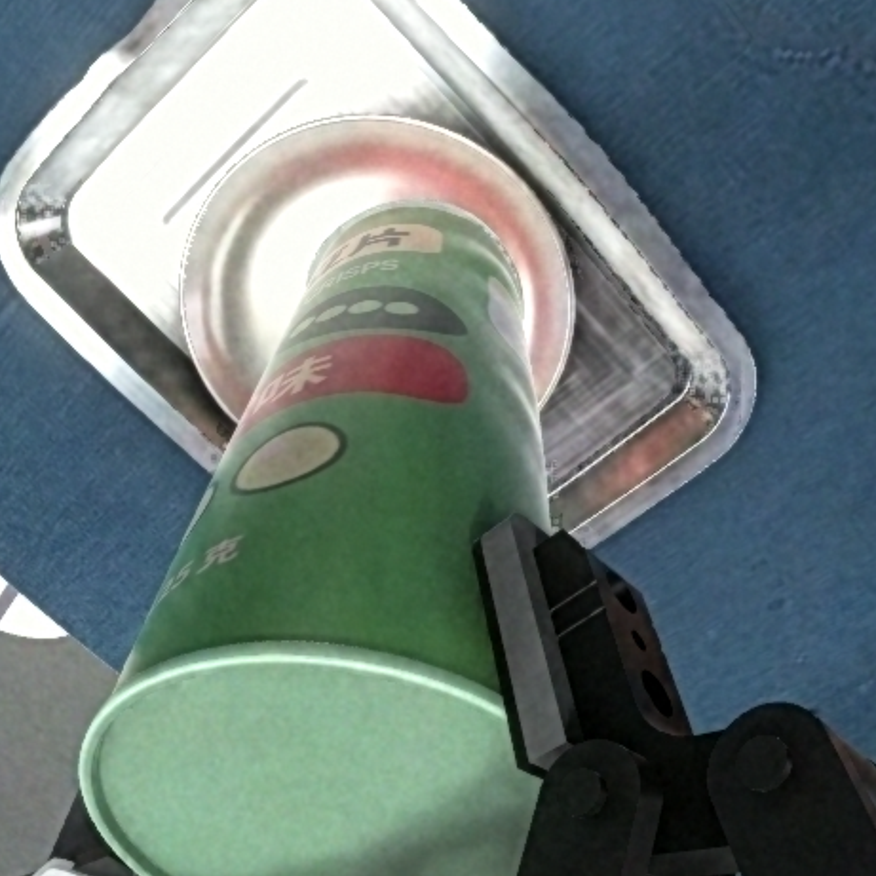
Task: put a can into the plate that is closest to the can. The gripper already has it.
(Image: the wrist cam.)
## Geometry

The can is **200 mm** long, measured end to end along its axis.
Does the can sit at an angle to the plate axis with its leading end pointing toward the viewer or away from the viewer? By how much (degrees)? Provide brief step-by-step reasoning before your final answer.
If it were straight, the can would be seen about 22° from end-on
It's seen about 21° from end-on
Its back end leans 22 - 21 = 1° toward the viewer, so its leading end points away from the viewer
Answer: 1 degree away
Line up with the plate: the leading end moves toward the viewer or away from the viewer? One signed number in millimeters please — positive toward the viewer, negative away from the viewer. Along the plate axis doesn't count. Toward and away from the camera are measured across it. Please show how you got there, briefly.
Leading end at (414, 304), plate at (371, 315)
Gap along the axis ≈ 11.5 mm
Pushed straight in, it lands at (417, 291)
Its miss has a component of 34.8 px toward the viewer
Scale that way ≈ 2.72 px/mm
Offset = 34.8 / 2.72 = 12.8 mm
Answer: -12.8
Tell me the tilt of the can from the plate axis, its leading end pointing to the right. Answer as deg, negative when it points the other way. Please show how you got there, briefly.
Leading end at (414, 304)
50 mm back along its center line: (404, 368)
If it were straight, that would be at (400, 369)
The difference has a component of 2.9 px to the right
At about 3.64 px/mm, that's 2.9 / 3.64 = 0.8 mm
Its back end leans asin(0.8 / 50) = 1° that way, so its leading end points to the left
Answer: -1
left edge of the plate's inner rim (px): (186, 265)
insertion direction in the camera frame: [0.06, -0.42, 0.91]
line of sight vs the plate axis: 23 degrees
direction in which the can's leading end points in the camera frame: [0.04, -0.40, 0.91]
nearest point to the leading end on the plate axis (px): (367, 328)
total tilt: 1 degree
